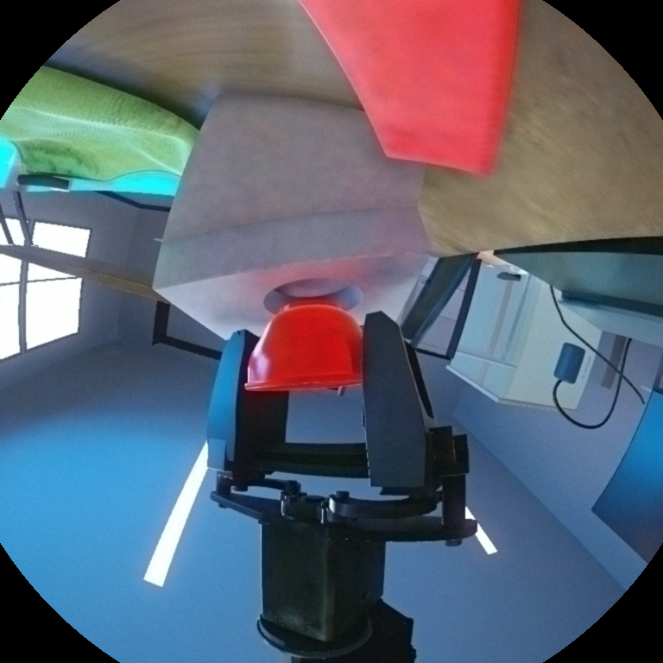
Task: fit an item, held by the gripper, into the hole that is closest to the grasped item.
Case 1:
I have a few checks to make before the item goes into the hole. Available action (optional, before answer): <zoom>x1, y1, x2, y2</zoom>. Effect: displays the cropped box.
<zoom>170, 150, 420, 400</zoom>
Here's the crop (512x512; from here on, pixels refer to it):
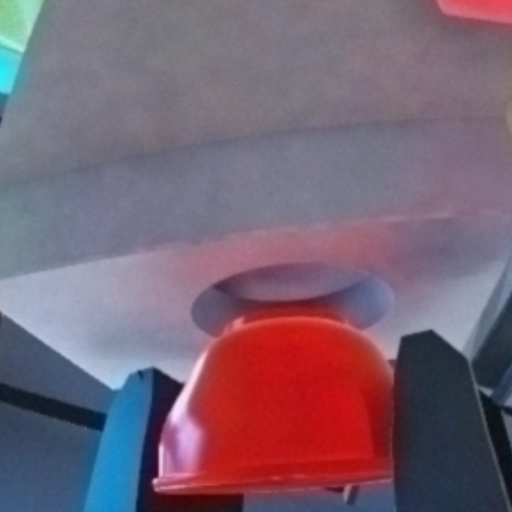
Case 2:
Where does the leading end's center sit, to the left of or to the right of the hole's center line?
Left
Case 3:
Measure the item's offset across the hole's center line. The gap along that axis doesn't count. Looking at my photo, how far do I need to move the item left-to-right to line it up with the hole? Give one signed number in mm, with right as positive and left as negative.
+1 mm
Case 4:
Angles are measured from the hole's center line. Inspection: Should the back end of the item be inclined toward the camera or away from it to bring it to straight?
The back end should be inclined 3° toward the camera.
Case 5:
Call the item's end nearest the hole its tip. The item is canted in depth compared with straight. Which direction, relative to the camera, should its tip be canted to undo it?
Away from the camera
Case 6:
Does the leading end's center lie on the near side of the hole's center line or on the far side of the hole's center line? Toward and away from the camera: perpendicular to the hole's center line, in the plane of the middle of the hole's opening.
Near side
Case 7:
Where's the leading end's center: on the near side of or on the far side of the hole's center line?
Near side
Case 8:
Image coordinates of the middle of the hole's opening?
(292, 311)
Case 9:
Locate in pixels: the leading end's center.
(286, 330)
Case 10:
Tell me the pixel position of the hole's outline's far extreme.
(295, 346)
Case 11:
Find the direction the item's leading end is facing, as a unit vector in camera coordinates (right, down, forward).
[-0.08, -0.97, 0.24]
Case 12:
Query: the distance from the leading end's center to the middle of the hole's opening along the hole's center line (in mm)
6
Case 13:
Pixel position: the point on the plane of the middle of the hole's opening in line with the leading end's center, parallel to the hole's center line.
(283, 297)
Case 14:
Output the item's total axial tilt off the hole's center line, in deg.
3
